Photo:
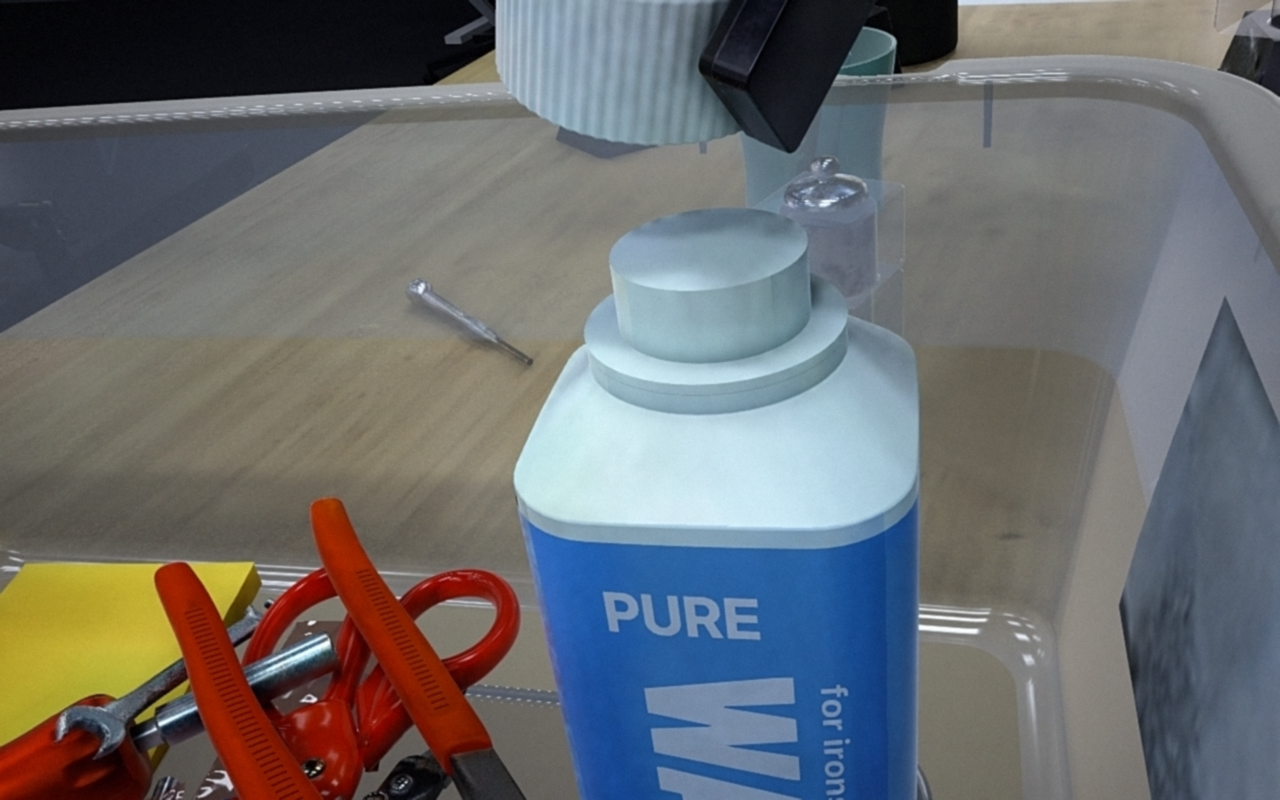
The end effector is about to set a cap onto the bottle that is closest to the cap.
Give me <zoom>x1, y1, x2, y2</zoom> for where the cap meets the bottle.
<zoom>340, 0, 920, 580</zoom>
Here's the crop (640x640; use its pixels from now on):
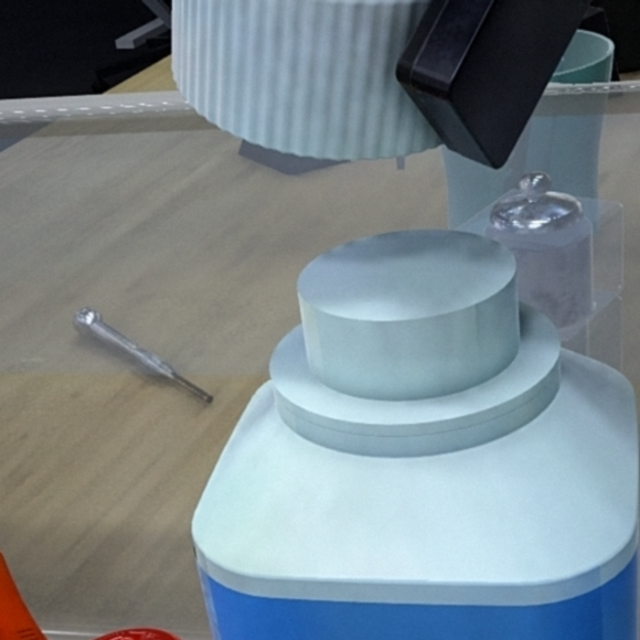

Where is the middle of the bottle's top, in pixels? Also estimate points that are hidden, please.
(405, 271)

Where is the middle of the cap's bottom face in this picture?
(332, 74)

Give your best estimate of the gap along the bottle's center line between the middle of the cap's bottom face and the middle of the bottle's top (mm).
22.7

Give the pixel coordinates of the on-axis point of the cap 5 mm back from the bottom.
(336, 37)

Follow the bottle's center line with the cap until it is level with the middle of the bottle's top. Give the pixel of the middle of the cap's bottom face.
(352, 241)

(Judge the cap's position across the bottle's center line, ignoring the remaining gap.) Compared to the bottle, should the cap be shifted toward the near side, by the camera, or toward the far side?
Toward the near side, 12.3 mm.

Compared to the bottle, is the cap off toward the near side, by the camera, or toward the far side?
Toward the far side, 12.3 mm.

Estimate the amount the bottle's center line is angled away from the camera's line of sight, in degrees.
66

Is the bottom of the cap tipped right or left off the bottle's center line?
Left

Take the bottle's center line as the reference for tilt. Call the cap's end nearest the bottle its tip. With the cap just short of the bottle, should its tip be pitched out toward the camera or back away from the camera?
Out toward the camera

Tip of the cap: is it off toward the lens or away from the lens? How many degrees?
Away from the lens, 14°

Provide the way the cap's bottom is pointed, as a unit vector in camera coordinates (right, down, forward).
[-0.08, 0.71, 0.70]
